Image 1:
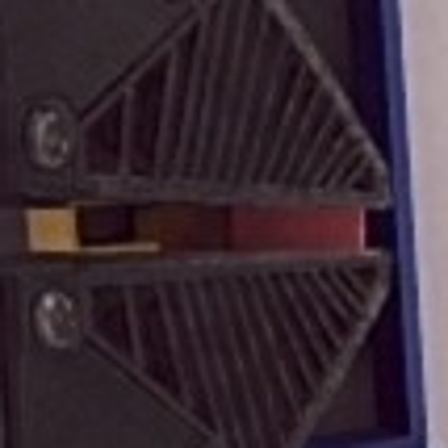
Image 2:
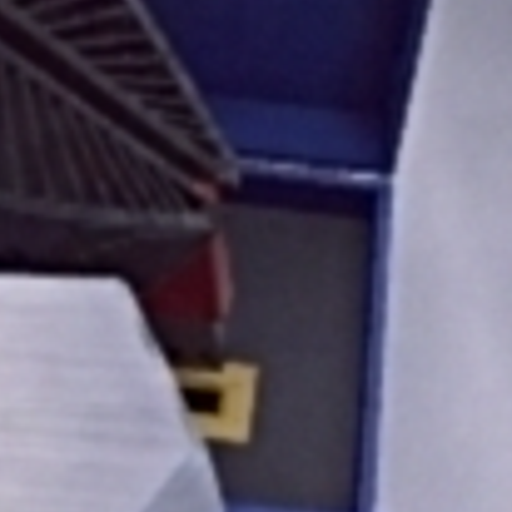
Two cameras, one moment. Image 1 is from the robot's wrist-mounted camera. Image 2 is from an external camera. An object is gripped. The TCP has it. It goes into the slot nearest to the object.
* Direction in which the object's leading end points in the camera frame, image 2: [0.04, 0.48, 0.87]
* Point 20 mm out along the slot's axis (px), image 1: (193, 233)
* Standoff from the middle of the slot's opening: 12 mm
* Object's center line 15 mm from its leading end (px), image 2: (185, 310)

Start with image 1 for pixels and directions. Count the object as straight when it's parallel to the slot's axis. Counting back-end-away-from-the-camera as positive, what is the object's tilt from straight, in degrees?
-6.9 degrees

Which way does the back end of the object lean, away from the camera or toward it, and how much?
Toward the camera, 6.9 degrees.
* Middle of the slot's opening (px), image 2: (189, 395)
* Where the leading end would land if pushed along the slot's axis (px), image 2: (197, 395)
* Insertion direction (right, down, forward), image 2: [-0.07, 0.43, 0.90]
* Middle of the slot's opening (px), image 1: (128, 224)

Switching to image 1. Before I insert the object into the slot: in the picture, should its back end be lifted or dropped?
Dropped
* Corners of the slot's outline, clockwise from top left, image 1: (69, 199), (178, 193), (184, 248), (75, 256)

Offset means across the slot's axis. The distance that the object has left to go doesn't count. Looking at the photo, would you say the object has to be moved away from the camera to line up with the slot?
No

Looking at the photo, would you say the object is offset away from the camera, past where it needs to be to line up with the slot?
Yes
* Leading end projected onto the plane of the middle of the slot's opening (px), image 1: (140, 221)
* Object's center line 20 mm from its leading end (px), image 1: (232, 228)
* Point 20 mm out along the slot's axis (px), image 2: (185, 339)
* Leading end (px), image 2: (196, 362)
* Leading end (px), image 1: (180, 226)
